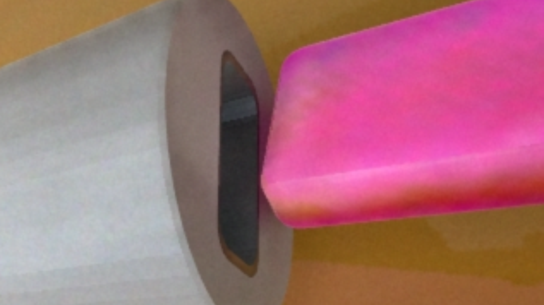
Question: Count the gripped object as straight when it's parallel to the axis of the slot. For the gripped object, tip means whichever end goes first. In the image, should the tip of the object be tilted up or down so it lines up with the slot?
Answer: down
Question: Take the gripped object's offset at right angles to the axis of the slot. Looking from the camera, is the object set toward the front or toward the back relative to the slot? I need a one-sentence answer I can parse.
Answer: It is set toward the back.
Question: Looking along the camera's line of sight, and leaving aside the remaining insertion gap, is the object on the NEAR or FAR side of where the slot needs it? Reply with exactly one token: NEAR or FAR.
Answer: FAR
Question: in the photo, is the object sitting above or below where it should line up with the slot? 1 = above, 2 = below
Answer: 1
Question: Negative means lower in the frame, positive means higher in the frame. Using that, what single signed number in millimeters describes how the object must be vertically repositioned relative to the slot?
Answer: -1.7 mm
